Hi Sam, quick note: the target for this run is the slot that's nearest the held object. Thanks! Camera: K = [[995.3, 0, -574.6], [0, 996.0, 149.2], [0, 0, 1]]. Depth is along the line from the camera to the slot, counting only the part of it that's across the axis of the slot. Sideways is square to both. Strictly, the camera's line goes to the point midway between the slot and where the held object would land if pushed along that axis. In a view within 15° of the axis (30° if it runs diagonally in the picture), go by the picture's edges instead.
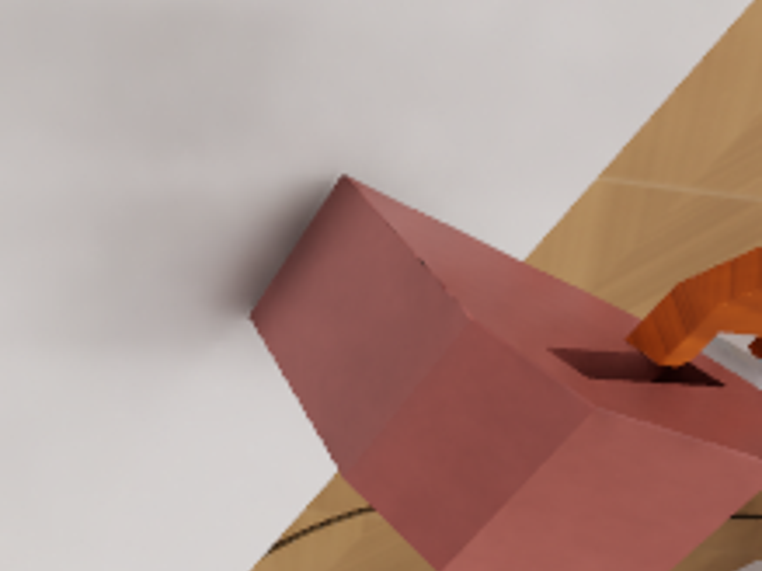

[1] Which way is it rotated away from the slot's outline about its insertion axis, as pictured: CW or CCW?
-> CW
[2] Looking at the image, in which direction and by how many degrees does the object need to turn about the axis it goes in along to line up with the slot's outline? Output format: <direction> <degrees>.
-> counterclockwise 4
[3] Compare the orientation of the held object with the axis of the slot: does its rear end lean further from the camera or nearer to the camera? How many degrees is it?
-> 0°
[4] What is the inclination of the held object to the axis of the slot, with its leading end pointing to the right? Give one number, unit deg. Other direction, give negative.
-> -1
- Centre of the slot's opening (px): (634, 367)
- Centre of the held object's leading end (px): (712, 360)
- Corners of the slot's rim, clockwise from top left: (542, 347), (679, 355), (729, 387), (588, 378)
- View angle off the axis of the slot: 68°
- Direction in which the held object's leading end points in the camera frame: [-0.09, 0.85, 0.52]
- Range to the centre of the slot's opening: 35.1 cm
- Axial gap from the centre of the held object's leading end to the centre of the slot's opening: 7.5 mm
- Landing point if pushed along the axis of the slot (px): (687, 386)
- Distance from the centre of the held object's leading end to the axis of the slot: 8.2 mm
